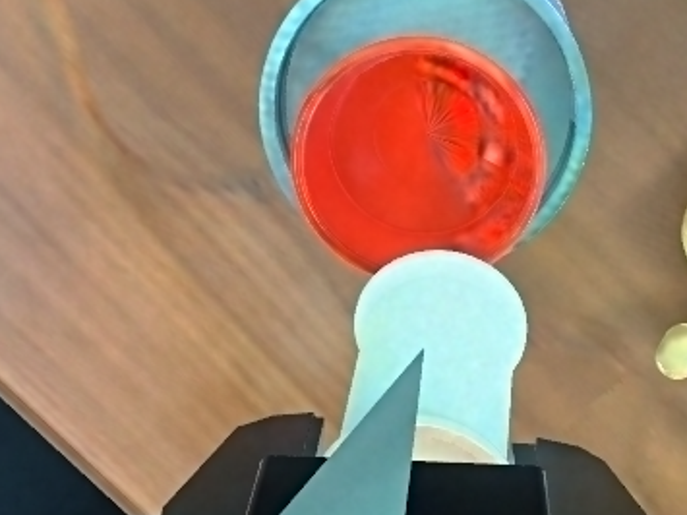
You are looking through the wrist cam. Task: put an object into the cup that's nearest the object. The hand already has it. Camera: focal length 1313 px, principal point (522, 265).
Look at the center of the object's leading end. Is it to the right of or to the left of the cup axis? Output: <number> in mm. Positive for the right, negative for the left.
9.0
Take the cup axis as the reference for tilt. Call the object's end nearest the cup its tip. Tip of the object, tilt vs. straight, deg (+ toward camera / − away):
11°
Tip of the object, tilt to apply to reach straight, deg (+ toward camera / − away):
-11°
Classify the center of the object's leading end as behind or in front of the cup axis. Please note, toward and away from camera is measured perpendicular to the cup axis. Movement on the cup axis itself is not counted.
behind
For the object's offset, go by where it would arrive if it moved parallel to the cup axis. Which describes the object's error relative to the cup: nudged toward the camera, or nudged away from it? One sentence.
It's nudged away from the camera.
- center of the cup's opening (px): (418, 165)
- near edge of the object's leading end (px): (455, 250)
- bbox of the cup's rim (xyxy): [302, 49, 534, 275]
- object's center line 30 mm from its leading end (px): (426, 428)
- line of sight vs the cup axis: 15°
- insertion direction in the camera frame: [-0.01, -0.32, 0.95]
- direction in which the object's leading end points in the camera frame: [0.02, -0.48, 0.87]
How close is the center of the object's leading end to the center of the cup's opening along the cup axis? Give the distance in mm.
Hard to tell from nearly end-on: probably 17 to 42 mm. A side view would help.
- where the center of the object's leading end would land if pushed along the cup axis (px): (447, 272)
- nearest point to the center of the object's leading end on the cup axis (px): (408, 206)
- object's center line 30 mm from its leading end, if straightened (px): (431, 396)
